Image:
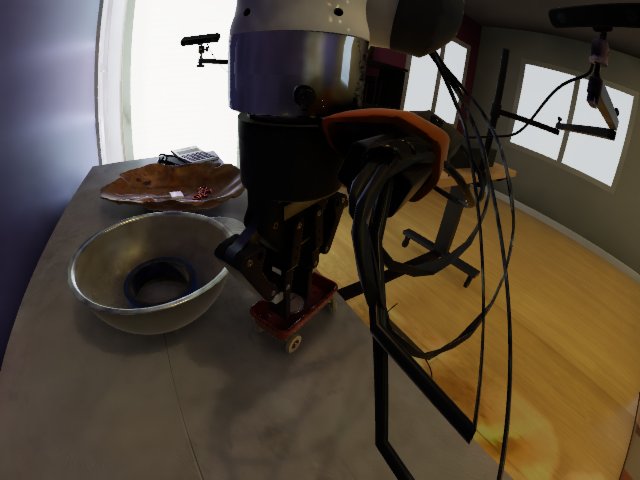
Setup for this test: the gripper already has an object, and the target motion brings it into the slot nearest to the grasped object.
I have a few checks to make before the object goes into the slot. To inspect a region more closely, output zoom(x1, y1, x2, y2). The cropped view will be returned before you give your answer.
zoom(200, 210, 370, 380)
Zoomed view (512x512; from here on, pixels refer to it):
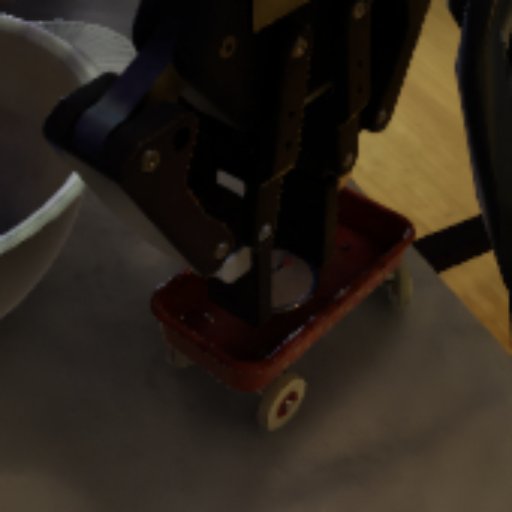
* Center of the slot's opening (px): (291, 262)
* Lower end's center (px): (271, 279)
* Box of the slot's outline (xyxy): [148, 178, 416, 369]
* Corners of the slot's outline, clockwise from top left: (148, 300), (322, 178), (416, 226), (251, 369)
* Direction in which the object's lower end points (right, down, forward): [-0.05, 0.83, 0.56]
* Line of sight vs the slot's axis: 49 deg
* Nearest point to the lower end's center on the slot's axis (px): (292, 248)
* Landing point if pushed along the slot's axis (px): (270, 294)

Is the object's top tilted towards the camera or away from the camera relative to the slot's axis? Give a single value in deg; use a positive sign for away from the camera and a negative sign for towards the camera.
-4

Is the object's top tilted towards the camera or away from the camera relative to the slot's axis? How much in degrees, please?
Towards, 4 deg

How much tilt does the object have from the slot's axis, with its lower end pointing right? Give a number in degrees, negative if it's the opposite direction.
4

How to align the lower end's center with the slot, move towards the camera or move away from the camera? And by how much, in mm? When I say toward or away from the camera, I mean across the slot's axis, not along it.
Away, 17.2 mm
